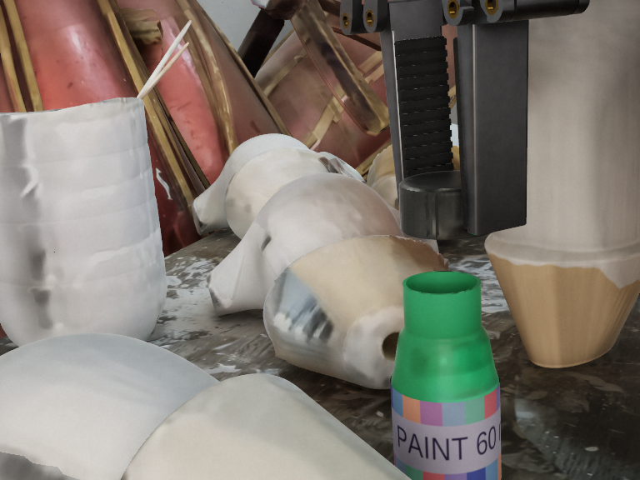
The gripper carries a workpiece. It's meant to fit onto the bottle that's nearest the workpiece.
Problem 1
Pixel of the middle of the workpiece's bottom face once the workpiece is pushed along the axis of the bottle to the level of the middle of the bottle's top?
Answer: (451, 278)

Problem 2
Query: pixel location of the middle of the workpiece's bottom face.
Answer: (450, 226)

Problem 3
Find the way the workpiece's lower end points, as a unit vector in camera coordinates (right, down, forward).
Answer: [0.08, 0.96, 0.25]

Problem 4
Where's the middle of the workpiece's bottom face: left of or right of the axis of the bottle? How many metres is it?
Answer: Right, 0.004 m

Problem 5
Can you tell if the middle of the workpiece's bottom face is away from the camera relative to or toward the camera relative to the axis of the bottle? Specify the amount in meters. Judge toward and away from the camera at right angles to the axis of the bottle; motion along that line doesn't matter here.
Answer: Away, 0.004 m

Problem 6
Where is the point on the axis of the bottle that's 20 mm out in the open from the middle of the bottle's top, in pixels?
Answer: (439, 228)

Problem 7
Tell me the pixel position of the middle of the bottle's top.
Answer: (441, 282)

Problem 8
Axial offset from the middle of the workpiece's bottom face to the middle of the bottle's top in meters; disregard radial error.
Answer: 0.019 m

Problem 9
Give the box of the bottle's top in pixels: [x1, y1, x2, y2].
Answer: [402, 270, 481, 294]
